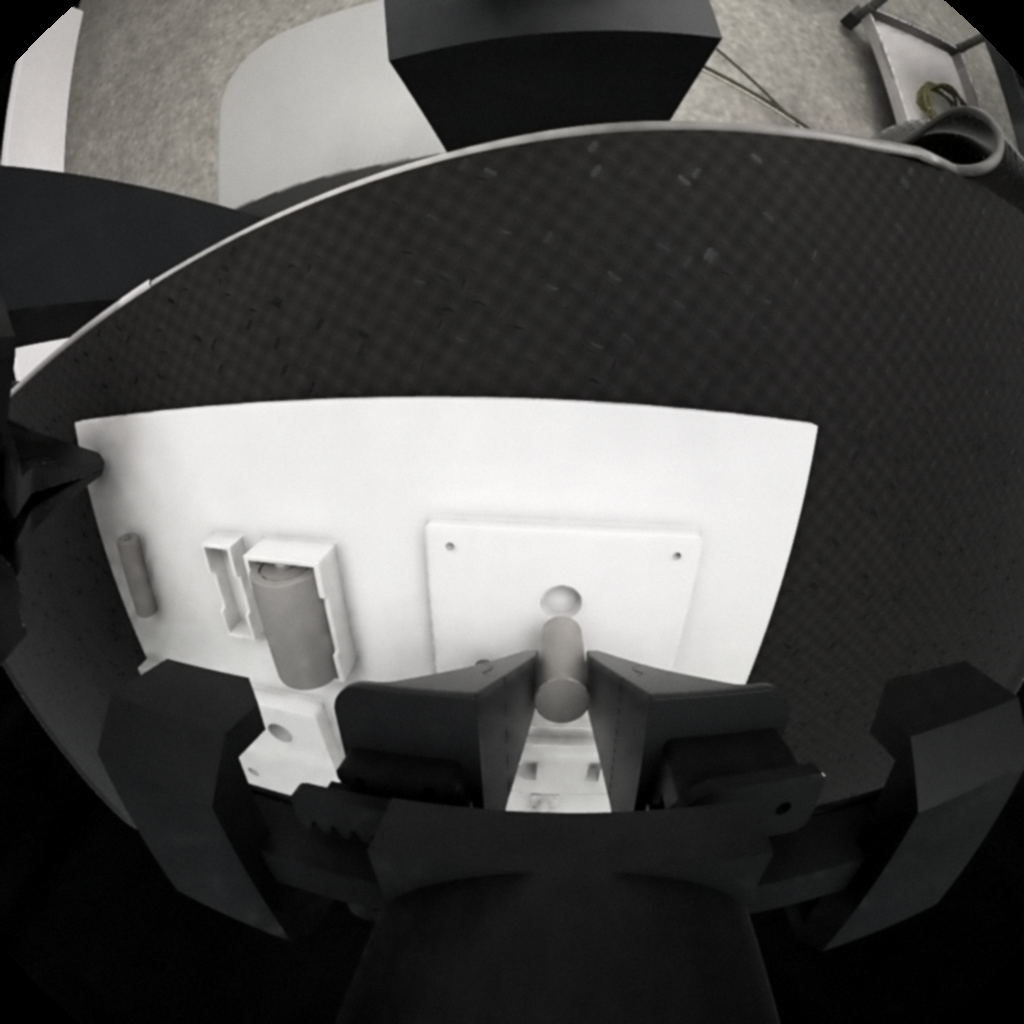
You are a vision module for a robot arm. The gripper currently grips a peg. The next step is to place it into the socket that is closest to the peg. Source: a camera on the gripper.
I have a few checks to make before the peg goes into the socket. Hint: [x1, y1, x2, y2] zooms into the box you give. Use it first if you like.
[450, 530, 700, 780]
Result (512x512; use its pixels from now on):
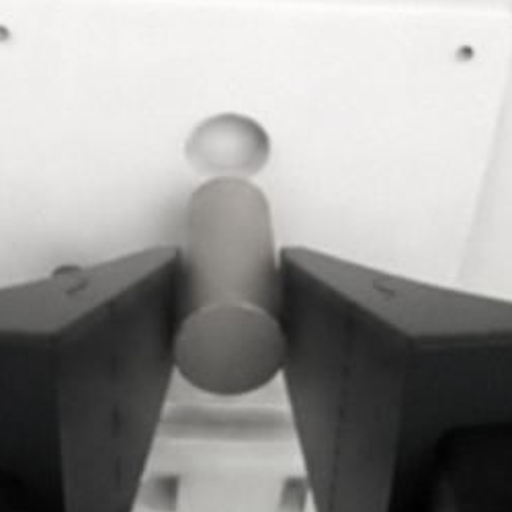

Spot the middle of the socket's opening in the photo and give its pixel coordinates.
(227, 150)

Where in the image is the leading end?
(227, 214)

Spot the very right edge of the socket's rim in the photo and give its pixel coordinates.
(270, 148)

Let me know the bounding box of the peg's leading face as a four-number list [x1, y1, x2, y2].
[185, 175, 270, 252]

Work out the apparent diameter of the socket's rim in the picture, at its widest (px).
85

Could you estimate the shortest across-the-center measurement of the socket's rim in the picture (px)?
70

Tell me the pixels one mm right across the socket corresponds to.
5.0

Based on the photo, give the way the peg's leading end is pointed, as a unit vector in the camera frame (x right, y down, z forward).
[0.09, -0.15, 0.98]

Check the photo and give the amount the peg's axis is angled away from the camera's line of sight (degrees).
23.7

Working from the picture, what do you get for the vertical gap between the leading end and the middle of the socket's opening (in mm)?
17.1

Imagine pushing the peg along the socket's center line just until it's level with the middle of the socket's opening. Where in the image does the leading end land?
(226, 163)

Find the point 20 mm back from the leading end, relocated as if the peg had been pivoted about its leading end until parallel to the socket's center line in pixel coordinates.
(229, 284)

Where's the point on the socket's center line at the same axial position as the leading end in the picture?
(229, 200)

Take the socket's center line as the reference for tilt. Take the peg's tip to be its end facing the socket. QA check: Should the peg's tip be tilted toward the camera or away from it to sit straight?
The tip should be tilted 13.7° toward the camera.

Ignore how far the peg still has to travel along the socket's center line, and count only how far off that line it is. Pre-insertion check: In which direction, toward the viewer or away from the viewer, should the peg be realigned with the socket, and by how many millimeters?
Toward the viewer, 3.3 mm

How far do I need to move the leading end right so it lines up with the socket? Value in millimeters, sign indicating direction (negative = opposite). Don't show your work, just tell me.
0.3

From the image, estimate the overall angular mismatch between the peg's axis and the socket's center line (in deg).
13.7
